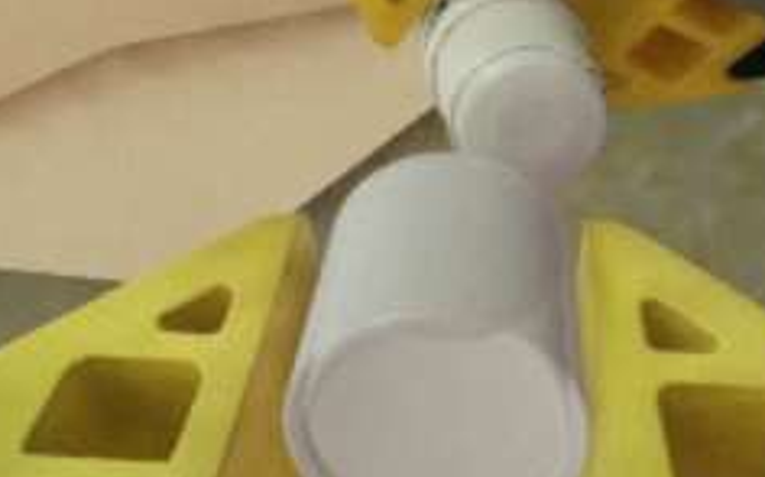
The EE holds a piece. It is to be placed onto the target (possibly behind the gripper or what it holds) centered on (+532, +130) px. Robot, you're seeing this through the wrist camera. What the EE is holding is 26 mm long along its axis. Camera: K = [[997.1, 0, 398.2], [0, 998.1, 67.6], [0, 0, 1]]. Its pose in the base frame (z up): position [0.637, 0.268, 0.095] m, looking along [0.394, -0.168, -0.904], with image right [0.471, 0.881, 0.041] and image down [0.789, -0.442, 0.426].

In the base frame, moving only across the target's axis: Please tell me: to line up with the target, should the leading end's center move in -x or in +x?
+x
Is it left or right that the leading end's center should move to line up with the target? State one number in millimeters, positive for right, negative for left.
13
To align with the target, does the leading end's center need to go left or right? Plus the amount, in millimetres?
13 mm right
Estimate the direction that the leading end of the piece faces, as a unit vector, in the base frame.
[0.07, 0.12, -0.99]
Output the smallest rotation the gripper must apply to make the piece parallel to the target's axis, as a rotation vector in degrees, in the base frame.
[-7, 4, 0]
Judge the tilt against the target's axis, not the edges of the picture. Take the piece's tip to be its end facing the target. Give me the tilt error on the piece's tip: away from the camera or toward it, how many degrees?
Away from the camera, 2°
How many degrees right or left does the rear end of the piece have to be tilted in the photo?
7° right.
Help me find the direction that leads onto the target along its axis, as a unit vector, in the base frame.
[0.00, 0.00, -1.00]
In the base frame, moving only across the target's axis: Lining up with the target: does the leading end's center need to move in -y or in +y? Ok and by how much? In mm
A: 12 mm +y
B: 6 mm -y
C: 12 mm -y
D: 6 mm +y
A
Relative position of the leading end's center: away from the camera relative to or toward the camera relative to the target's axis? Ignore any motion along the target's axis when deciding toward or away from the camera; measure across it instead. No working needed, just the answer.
toward
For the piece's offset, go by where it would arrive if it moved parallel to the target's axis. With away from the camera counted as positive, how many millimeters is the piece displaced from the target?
-4 mm
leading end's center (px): (449, 253)
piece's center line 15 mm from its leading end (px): (441, 348)
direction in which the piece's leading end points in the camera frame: [0.09, -0.42, 0.90]
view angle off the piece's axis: 36 degrees
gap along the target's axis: 28 mm
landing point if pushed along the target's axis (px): (430, 128)
